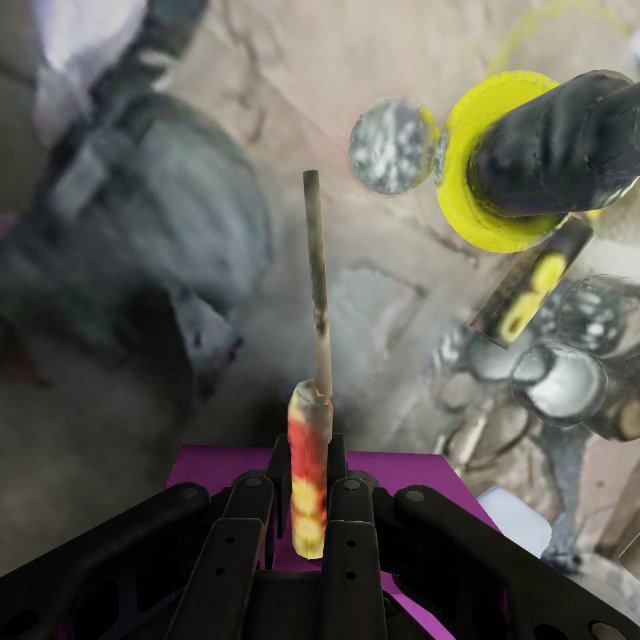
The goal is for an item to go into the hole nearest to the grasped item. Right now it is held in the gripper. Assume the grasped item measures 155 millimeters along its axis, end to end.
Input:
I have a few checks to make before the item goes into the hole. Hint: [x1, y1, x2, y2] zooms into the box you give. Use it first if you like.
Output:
[240, 420, 450, 630]
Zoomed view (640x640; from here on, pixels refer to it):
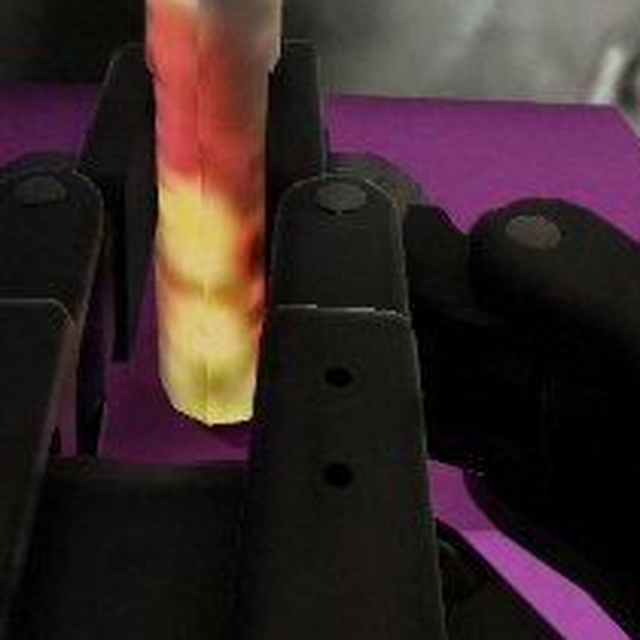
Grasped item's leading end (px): (222, 372)
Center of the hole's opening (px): (248, 390)
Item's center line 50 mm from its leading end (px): (211, 63)
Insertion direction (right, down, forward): [-0.12, 0.97, 0.20]
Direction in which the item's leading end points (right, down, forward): [0.02, 0.97, 0.23]
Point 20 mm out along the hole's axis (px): (264, 270)
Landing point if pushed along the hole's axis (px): (220, 385)
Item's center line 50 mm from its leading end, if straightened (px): (263, 59)
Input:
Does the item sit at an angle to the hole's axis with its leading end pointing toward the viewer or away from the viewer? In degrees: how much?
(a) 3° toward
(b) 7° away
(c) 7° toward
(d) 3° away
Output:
d
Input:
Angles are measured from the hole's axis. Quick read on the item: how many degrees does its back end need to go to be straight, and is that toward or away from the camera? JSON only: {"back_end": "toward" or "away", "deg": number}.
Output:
{"back_end": "away", "deg": 3}
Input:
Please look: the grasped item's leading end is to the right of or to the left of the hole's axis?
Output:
Left
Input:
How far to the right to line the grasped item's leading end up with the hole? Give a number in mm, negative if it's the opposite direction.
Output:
+4
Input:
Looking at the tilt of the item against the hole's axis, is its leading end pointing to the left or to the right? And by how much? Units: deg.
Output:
Right, 8°
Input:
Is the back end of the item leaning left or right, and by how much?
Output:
Left, 8°
